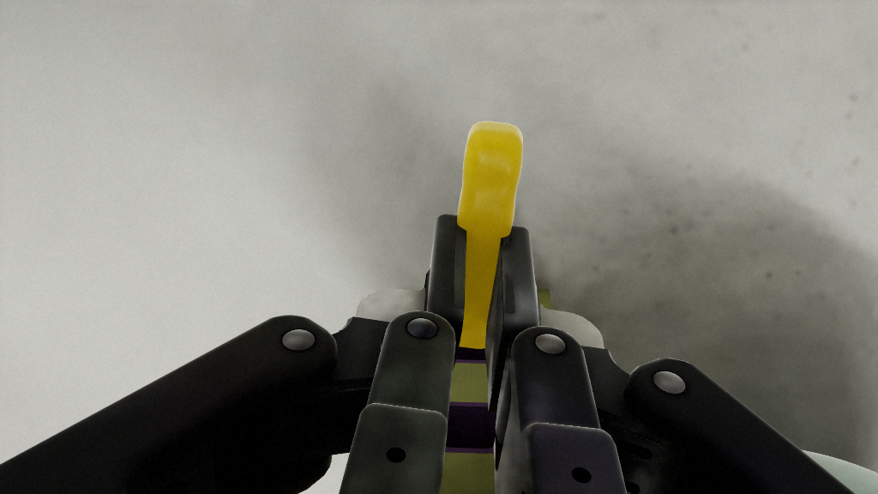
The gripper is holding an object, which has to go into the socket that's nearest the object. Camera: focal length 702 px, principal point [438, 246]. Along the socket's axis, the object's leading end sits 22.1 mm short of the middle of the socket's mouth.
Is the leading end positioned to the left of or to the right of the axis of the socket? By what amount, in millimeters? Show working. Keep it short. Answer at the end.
Leading end at [468, 338], socket at [468, 426]
Gap along the axis ≈ 22.1 mm
Pushed straight in, it lands at [468, 418]
Its miss has a component of 0.9 px to the right
Scale that way ≈ 4.07 px/mm
Offset = 0.9 / 4.07 = 0.2 mm
So: 0.2 mm right
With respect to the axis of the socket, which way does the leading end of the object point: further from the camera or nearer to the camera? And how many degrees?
9° further
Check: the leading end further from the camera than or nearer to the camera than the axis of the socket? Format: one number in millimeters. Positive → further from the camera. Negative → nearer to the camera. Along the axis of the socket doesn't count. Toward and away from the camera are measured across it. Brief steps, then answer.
Leading end at [468, 338], socket at [468, 426]
Gap along the axis ≈ 22.1 mm
Pushed straight in, it lands at [468, 418]
Its miss has a component of 8.0 px further from the camera
Scale that way ≈ 2.36 px/mm
Offset = 8.0 / 2.36 = 3.4 mm
So: +3.4
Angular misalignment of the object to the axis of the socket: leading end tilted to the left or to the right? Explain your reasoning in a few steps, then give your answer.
Leading end at [468, 338]
50 mm back along its center line: [494, 140]
If it were straight, that would be at [468, 128]
The difference has a component of 25.9 px to the right
At about 4.83 px/mm, that's 25.9 / 4.83 = 5.4 mm
Its back end leans asin(5.4 / 50) = 6° that way, so its leading end points to the left
So: left
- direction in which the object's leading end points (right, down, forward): [-0.08, 0.86, 0.50]
